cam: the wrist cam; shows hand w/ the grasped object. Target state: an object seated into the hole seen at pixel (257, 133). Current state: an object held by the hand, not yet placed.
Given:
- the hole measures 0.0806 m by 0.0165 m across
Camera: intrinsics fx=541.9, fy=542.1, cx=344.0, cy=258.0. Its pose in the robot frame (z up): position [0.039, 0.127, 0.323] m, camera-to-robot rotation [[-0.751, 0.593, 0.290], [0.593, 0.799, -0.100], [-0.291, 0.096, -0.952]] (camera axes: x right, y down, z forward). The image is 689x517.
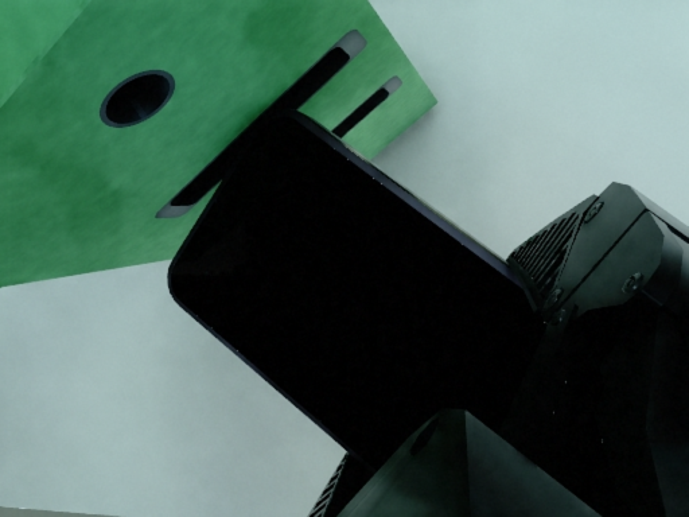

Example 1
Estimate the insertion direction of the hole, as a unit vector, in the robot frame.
[0.00, -1.00, 0.00]

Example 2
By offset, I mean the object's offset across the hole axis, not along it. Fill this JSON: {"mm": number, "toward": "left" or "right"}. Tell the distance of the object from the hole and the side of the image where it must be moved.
{"mm": 22.8, "toward": "right"}

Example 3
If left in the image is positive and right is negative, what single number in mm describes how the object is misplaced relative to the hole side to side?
+22.8 mm
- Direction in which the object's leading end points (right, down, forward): [-0.77, -0.61, 0.17]

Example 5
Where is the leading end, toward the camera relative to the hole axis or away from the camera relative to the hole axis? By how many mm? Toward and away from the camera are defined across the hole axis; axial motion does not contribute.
Away, 1.4 mm
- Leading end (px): (220, 194)

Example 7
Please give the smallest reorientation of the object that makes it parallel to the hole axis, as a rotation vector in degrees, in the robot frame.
[0, 0, -16]
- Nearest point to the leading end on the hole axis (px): (273, 155)

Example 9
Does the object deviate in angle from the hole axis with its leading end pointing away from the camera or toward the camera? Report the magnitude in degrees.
Away, 5°

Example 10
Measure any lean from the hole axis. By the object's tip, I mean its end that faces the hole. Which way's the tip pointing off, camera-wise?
Away from the camera.
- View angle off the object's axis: 66°
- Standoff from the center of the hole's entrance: 9.7 mm

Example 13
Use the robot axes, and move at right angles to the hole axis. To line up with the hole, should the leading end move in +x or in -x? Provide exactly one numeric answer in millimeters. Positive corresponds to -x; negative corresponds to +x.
+21.9

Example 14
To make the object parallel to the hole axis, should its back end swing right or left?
Left

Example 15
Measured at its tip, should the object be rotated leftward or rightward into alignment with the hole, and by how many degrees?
Rightward, 15°
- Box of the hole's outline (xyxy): [166, 44, 351, 205]
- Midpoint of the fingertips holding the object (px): (460, 371)
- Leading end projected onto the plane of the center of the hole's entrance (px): (204, 172)
